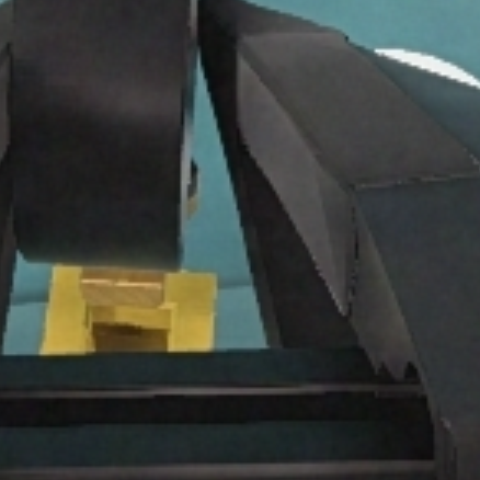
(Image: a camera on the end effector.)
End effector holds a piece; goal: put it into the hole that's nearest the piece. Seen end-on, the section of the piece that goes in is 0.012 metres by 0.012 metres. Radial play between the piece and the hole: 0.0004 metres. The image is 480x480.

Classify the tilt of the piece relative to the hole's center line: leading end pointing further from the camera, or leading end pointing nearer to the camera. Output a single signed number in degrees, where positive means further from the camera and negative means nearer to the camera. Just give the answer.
-1.1
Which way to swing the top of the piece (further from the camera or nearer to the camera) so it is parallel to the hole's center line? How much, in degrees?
1.1° nearer
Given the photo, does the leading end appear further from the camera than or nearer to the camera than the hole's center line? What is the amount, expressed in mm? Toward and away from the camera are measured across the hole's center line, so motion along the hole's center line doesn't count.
4.0 mm further
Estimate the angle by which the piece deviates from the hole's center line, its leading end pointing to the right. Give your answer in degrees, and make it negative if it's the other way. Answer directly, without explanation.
1.4
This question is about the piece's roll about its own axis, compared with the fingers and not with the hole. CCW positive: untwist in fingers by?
+5.5°
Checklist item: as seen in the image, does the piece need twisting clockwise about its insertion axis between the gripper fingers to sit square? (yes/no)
No
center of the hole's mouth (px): (127, 339)
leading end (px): (126, 277)
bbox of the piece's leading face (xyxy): [85, 243, 166, 312]
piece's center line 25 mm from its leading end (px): (122, 180)
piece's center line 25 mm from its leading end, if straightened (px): (127, 183)
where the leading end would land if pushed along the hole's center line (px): (126, 316)
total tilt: 1.8°
